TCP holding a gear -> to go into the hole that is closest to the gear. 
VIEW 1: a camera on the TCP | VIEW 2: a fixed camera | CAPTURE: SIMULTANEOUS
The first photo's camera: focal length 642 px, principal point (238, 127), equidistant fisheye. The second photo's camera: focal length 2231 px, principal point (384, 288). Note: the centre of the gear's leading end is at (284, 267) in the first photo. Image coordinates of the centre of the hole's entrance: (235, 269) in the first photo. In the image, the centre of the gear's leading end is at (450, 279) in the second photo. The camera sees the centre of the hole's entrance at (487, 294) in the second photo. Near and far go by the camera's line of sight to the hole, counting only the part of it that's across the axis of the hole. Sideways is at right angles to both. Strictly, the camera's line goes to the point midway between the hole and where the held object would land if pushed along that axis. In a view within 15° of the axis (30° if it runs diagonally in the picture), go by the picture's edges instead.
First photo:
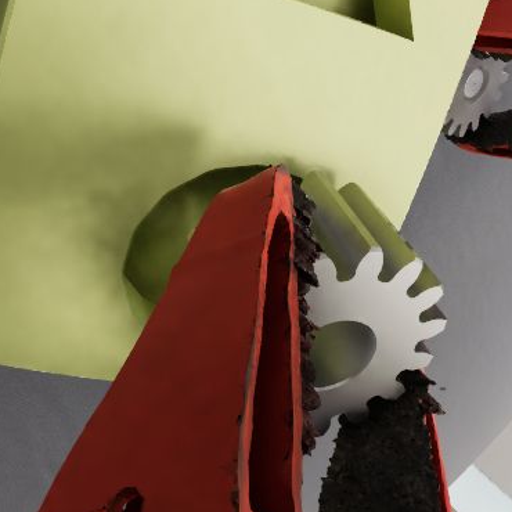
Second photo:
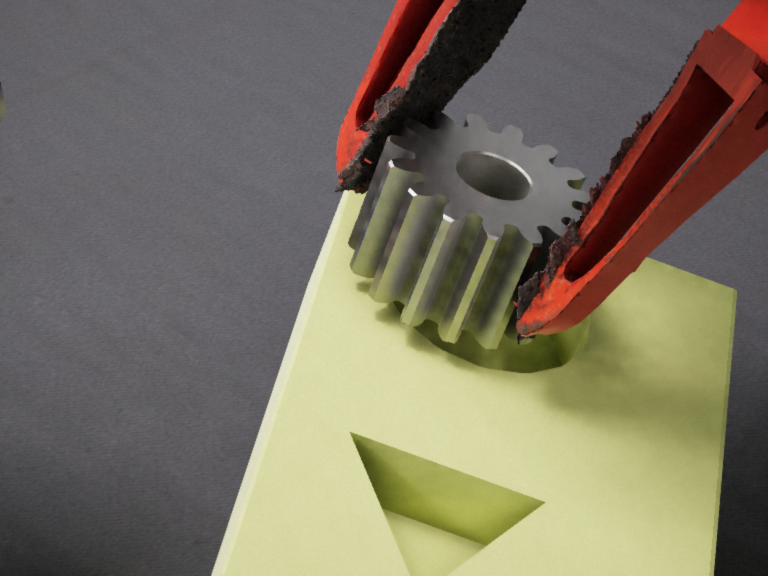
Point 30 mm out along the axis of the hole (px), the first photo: (287, 367)
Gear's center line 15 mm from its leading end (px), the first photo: (310, 317)
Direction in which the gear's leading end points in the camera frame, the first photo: [-0.25, -0.40, 0.88]
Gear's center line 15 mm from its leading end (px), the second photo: (476, 218)
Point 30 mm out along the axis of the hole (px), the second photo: (539, 179)
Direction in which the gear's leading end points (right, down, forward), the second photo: [-0.31, 0.77, 0.55]
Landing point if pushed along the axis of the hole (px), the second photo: (445, 290)
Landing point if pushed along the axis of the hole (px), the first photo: (279, 260)
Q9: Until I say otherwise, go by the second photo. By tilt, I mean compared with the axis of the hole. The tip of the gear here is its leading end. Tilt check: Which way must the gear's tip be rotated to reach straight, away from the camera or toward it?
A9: The tip must be rotated 5° away from the camera.
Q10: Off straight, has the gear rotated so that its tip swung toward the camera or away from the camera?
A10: Toward the camera
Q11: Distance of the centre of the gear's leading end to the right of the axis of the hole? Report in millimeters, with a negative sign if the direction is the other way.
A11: -8
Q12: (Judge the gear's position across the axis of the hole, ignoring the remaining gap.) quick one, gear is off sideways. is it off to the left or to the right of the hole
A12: to the left
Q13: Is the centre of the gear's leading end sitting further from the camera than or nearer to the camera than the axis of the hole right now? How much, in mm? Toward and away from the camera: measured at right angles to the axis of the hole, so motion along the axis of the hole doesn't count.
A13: 4 mm nearer
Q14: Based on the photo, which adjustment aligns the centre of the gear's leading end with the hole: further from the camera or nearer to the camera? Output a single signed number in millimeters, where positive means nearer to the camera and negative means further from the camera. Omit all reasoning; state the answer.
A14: -4
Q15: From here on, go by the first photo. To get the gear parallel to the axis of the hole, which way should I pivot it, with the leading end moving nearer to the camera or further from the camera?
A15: Further
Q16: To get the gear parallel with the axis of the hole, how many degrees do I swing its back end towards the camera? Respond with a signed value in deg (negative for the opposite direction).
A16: 4
